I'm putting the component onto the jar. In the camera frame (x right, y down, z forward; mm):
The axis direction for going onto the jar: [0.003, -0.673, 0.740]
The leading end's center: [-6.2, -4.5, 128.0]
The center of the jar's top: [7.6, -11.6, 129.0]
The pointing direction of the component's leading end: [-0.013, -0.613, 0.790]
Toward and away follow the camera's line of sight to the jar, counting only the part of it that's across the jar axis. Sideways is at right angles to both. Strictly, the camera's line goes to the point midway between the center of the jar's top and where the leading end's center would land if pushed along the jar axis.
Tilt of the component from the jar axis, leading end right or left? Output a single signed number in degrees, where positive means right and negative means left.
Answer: -1
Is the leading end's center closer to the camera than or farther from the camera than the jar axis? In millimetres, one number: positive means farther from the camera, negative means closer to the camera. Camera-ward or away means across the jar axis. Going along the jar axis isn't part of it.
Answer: 4.5
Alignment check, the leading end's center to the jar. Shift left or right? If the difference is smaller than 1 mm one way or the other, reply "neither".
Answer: right
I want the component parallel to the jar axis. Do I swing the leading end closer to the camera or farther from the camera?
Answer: closer
